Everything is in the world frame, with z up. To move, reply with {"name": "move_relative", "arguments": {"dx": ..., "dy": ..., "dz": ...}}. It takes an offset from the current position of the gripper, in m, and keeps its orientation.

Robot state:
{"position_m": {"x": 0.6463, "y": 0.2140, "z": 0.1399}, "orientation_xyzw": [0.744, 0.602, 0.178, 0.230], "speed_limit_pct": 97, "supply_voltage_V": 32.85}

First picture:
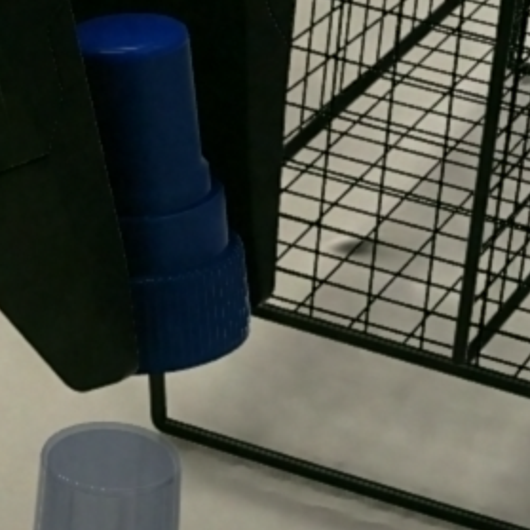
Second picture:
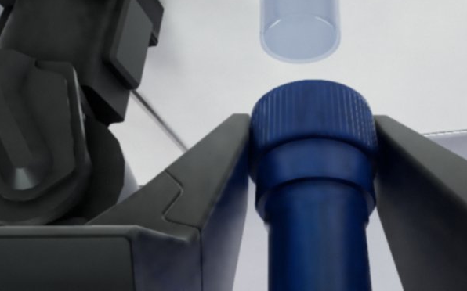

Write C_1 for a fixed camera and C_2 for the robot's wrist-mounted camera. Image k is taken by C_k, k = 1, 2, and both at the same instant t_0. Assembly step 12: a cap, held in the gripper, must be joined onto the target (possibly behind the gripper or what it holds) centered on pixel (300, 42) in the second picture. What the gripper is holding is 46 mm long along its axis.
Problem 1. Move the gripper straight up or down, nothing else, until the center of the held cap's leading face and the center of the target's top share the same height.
{"name": "move_relative", "arguments": {"dx": 0.0000, "dy": 0.0000, "dz": -0.0197}}

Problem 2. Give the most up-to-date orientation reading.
[0.744, 0.602, 0.178, 0.230]

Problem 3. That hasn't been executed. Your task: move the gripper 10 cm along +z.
{"name": "move_relative", "arguments": {"dx": 0.0000, "dy": 0.0000, "dz": 0.1000}}
